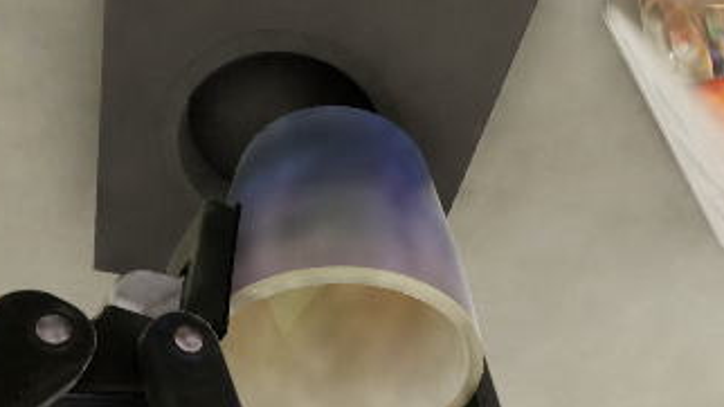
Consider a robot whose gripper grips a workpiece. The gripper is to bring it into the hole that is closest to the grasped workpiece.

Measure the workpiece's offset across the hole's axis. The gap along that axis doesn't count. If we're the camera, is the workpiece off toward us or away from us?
away from us
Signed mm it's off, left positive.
-14.4 mm
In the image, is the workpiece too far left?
No
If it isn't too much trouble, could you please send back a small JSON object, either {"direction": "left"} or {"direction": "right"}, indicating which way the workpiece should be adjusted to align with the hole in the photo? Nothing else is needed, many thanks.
{"direction": "left"}
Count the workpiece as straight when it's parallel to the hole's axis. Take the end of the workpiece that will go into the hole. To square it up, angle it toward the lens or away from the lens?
Away from the lens
